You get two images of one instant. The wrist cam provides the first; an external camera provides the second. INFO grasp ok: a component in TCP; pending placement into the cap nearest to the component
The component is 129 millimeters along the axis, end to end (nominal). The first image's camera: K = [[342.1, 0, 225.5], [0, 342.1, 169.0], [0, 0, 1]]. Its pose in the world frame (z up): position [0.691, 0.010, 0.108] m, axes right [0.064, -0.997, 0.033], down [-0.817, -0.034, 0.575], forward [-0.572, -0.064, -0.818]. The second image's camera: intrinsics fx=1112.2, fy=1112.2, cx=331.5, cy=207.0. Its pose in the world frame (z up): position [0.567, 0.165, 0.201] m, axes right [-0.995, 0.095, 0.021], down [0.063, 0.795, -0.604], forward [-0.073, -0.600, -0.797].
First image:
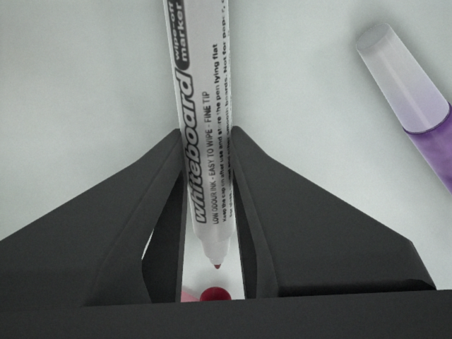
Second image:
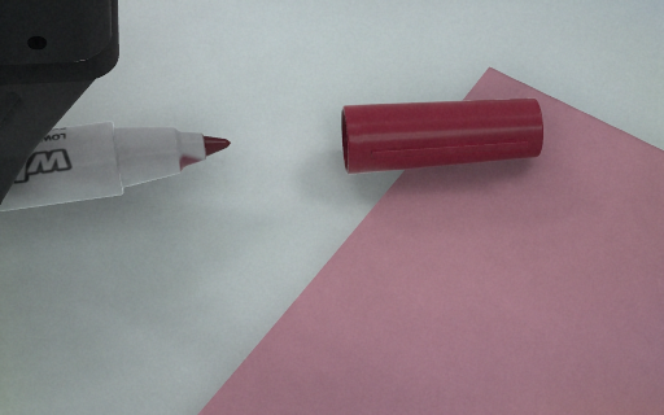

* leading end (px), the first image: (217, 268)
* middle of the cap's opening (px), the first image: (215, 300)
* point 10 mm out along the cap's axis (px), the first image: (216, 287)
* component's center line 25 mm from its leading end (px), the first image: (214, 227)
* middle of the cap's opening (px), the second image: (344, 140)
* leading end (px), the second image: (231, 142)
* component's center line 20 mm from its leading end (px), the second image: (141, 154)
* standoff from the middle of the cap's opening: 25.5 mm
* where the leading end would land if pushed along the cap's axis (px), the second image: (345, 135)
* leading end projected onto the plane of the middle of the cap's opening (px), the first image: (215, 303)
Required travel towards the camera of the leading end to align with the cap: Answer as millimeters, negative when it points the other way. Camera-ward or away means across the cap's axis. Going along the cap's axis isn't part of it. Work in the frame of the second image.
-1.8
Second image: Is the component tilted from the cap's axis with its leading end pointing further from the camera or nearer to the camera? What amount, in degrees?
further, 5°
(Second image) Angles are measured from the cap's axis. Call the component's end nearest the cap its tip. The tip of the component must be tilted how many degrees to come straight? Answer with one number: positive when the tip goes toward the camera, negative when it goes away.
+5°
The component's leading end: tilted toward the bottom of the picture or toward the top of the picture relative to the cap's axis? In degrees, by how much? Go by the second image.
up, 4°
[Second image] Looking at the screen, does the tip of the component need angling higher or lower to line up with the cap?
Lower
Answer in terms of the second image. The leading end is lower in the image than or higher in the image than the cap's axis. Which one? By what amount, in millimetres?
higher, 1.0 mm
